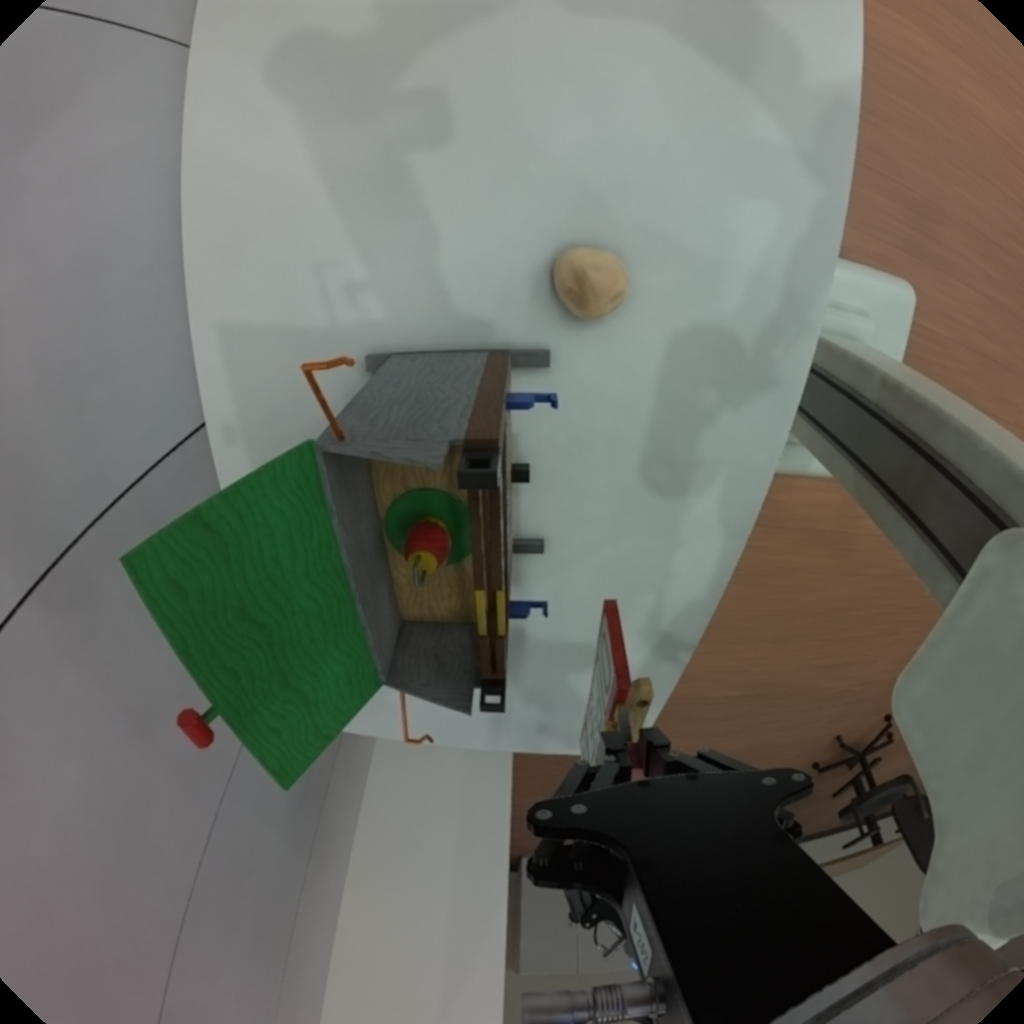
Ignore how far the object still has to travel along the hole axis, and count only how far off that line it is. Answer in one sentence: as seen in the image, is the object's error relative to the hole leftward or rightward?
Its error is leftward.
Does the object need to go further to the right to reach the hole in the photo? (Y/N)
Y
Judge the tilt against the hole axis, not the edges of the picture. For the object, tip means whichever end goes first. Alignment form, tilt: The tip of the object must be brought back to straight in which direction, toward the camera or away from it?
The tip must be brought back 9° away from the camera.
